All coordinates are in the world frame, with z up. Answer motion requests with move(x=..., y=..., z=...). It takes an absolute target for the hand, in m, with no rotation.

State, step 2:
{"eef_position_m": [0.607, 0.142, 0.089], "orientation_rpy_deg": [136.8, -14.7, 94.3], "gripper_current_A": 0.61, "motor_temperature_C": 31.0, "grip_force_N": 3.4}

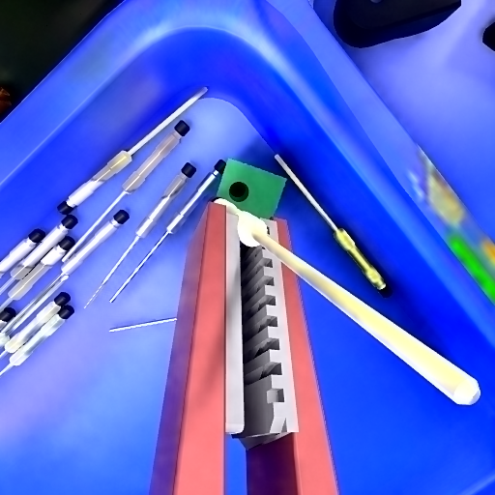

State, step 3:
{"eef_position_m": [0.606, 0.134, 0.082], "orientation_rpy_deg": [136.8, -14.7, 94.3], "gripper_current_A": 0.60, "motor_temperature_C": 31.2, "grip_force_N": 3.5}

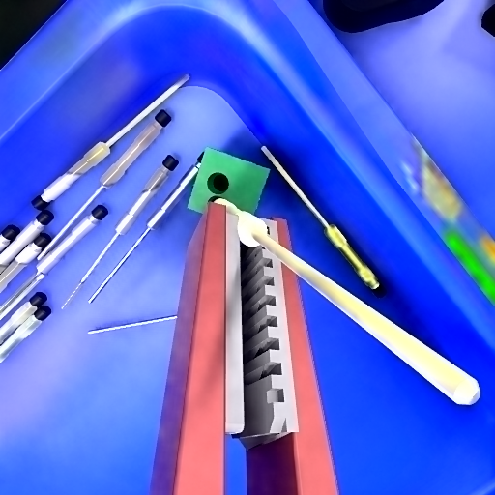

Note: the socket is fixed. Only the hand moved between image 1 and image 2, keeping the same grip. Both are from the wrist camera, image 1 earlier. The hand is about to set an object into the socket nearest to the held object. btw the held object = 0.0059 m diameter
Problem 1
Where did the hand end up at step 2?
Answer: [0.607, 0.142, 0.089]
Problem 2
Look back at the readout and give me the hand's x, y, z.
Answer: [0.606, 0.134, 0.082]
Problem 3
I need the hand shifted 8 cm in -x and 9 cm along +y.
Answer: move(x=0.526, y=0.224, z=0.082)
